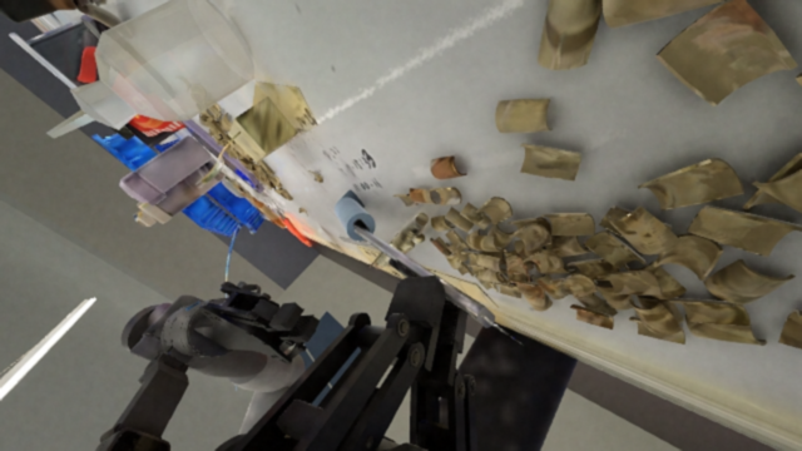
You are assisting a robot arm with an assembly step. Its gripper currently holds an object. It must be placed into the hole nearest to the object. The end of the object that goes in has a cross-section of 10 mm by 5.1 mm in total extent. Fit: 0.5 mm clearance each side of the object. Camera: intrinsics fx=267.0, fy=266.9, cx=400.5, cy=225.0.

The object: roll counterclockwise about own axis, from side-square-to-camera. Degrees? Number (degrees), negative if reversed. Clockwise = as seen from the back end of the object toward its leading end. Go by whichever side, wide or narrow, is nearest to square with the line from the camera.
-5

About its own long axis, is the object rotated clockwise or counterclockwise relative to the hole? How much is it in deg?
8 deg counterclockwise

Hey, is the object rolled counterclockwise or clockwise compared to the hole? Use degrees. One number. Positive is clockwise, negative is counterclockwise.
-8

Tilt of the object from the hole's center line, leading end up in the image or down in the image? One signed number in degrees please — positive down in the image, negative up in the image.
2

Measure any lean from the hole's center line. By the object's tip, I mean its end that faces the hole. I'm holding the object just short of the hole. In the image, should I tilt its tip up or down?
Up

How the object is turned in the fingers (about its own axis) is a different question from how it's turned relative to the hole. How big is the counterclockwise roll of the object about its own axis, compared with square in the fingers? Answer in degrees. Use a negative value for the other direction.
6

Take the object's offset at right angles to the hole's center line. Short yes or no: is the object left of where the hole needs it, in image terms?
Yes

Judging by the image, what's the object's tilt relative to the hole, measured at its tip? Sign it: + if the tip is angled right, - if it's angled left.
-8°

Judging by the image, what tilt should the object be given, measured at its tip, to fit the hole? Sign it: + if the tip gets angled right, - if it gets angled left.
8°
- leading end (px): [360, 231]
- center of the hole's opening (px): [361, 227]
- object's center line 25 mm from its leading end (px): [376, 242]
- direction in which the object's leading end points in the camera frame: [-0.51, -0.24, 0.83]
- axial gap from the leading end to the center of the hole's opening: 3.2 mm
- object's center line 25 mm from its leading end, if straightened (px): [370, 245]
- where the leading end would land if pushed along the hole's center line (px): [359, 229]
